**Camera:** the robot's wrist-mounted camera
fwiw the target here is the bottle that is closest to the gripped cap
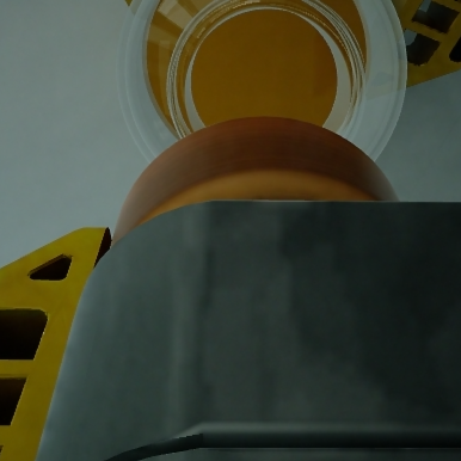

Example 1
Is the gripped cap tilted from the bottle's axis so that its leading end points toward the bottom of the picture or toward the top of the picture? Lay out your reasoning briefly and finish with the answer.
Leading end at (261, 253)
10 mm back along its center line: (264, 282)
If it were straight, that would be at (262, 273)
The difference has a component of 9.4 px toward the bottom of the picture
At about 5.96 px/mm, that's 9.4 / 5.96 = 1.6 mm
Its back end leans asin(1.6 / 10) = 9° that way, so its leading end points toward the top of the picture
Final answer: up
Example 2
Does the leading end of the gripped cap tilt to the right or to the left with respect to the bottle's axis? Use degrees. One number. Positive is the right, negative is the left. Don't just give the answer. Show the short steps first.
Leading end at (261, 253)
10 mm back along its center line: (264, 282)
If it were straight, that would be at (262, 273)
The difference has a component of 1.3 px to the right
At about 6.31 px/mm, that's 1.3 / 6.31 = 0.2 mm
Its back end leans asin(0.2 / 10) = 1° that way, so its leading end points to the left
Final answer: -1
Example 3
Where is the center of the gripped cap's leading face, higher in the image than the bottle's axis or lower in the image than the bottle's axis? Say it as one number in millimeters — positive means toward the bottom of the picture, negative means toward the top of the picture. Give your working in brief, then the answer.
Leading end at (261, 253), bottle at (268, 95)
Gap along the axis ≈ 15.5 mm
Pushed straight on, it lands at (258, 228)
Its miss has a component of 132.7 px toward the bottom of the picture
Scale that way ≈ 5.36 px/mm
Offset = 132.7 / 5.36 = 24.8 mm
Final answer: 24.8
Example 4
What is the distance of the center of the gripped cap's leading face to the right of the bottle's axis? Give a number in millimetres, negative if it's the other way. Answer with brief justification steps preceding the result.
Leading end at (261, 253), bottle at (268, 95)
Gap along the axis ≈ 15.5 mm
Pushed straight on, it lands at (258, 228)
Its miss has a component of 8.9 px to the left
Scale that way ≈ 5.44 px/mm
Offset = 8.9 / 5.44 = 1.6 mm
Final answer: -1.6
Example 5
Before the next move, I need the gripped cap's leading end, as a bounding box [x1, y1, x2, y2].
[114, 114, 405, 373]
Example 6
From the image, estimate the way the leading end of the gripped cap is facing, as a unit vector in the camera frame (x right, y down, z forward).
[-0.04, -0.44, 0.90]
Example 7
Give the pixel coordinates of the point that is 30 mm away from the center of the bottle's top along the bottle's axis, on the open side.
(275, 120)
